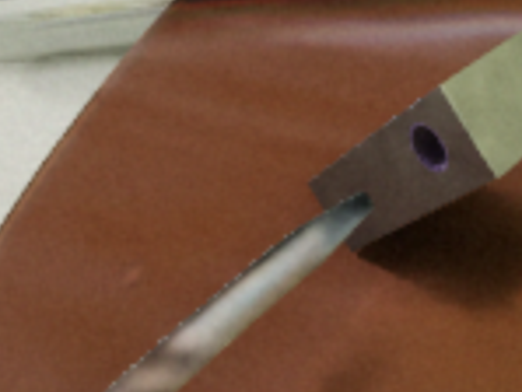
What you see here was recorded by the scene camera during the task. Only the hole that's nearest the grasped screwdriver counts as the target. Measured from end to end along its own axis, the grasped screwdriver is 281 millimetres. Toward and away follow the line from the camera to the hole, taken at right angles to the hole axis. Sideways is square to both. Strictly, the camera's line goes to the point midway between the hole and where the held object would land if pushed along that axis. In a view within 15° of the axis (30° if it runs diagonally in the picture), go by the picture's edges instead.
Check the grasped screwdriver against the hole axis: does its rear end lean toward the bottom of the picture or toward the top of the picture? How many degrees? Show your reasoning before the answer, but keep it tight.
Leading end at [366, 200]
30 mm back along its center line: [220, 330]
If it were straight, that would be at [220, 327]
The difference has a component of 2.8 px toward the bottom of the picture
At about 7.99 px/mm, that's 2.8 / 7.99 = 0.4 mm
Its rear end leans asin(0.4 / 30) = 1° that way, so its leading end points toward the top of the picture
So: down, 1°

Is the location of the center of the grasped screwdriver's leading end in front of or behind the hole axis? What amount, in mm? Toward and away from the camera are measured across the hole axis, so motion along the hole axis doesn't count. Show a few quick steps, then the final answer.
Leading end at [366, 200], hole at [428, 148]
Gap along the axis ≈ 17.5 mm
Pushed straight in, it lands at [441, 140]
Its miss has a component of 14.9 px toward the viewer
Scale that way ≈ 3.44 px/mm
Offset = 14.9 / 3.44 = 4.3 mm
So: in front, 4.3 mm
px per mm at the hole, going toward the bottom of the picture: 6.2
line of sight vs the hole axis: 56°
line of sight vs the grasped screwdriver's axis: 64°
